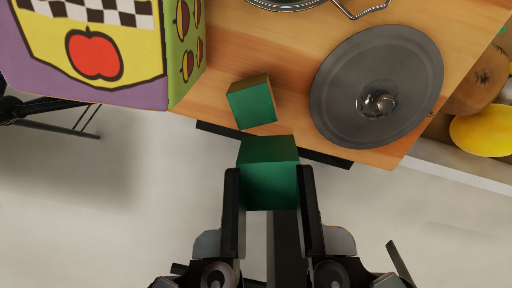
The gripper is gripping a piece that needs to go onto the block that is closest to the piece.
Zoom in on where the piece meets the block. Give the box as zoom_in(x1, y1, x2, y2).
zoom_in(200, 50, 360, 210)
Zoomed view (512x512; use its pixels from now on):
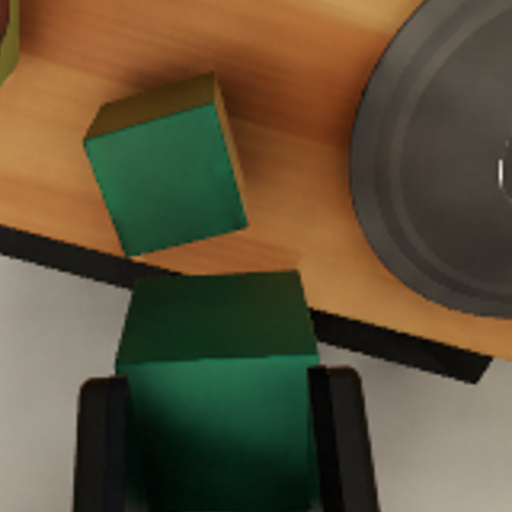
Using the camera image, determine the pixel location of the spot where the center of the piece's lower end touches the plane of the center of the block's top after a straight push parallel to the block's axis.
(220, 259)
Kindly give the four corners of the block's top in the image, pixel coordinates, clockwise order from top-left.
(80, 140), (214, 101), (249, 228), (125, 260)
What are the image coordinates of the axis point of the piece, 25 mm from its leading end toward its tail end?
(221, 423)
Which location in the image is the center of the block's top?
(167, 186)
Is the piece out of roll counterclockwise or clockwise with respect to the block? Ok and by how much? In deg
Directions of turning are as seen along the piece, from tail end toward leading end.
clockwise, 12°
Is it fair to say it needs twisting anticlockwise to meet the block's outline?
Yes
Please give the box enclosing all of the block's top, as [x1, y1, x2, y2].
[80, 101, 249, 260]
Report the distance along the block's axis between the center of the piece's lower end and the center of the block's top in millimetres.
34.9 mm
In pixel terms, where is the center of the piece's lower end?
(221, 343)
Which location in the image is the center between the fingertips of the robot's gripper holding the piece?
(219, 397)
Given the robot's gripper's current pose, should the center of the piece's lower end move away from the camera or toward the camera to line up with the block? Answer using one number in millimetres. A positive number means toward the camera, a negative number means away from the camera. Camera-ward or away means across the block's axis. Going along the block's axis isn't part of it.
16.9
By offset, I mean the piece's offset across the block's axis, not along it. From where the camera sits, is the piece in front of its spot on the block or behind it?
behind
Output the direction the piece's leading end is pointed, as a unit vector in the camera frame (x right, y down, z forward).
[0.05, -0.45, 0.89]
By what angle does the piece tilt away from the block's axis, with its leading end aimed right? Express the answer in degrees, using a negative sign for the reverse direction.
1
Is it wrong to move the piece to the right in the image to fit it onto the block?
Yes
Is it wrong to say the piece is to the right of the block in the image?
No
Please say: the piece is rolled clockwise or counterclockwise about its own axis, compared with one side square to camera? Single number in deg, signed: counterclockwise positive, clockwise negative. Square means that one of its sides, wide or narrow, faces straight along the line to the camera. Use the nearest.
3
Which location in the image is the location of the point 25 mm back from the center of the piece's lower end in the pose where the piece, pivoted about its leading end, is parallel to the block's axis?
(222, 432)
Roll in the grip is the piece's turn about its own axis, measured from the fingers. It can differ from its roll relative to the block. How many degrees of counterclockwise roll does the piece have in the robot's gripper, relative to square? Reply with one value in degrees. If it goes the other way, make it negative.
0
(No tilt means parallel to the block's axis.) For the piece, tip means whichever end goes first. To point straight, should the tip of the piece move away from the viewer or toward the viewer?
toward
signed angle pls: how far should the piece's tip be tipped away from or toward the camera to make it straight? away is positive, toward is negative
-4°
